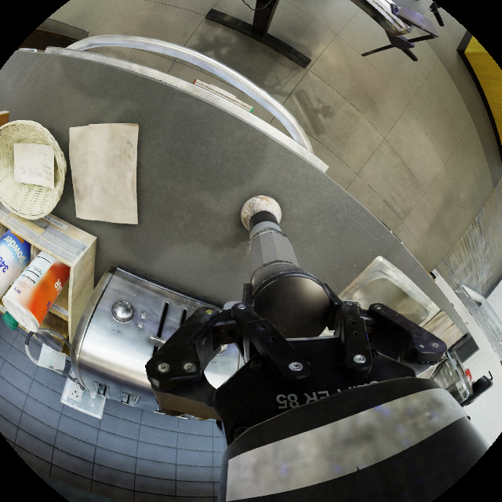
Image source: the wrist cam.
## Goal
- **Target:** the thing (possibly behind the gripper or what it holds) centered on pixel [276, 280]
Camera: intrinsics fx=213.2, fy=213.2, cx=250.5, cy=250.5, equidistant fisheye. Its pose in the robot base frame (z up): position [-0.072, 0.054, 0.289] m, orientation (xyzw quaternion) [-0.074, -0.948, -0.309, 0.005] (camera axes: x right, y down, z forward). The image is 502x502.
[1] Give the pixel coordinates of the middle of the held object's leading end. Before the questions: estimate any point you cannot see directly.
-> (280, 289)

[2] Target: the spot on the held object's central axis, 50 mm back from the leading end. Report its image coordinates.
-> (290, 314)

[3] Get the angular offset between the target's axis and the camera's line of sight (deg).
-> 44.9 degrees

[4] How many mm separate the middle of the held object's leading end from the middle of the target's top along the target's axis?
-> 12 mm

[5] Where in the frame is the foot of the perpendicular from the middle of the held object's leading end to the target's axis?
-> (278, 290)

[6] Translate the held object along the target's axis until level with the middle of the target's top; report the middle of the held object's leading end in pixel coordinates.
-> (278, 280)

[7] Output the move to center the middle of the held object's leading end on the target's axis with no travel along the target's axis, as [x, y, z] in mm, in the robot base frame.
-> [2.0, 0.4, 0.0]

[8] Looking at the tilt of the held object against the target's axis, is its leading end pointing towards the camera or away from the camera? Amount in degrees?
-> away, 26.2 degrees

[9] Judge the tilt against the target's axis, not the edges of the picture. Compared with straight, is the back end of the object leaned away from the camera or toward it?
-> Toward the camera

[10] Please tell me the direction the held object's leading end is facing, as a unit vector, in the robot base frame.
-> [0.01, 0.44, -0.90]

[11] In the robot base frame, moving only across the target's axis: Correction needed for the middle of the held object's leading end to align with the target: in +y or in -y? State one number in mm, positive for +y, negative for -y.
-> 0

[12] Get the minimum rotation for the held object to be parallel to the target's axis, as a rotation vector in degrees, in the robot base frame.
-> [-26, 1, 0]

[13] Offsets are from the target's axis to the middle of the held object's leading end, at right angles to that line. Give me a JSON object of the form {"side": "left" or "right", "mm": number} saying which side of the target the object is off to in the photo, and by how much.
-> {"side": "right", "mm": 2}
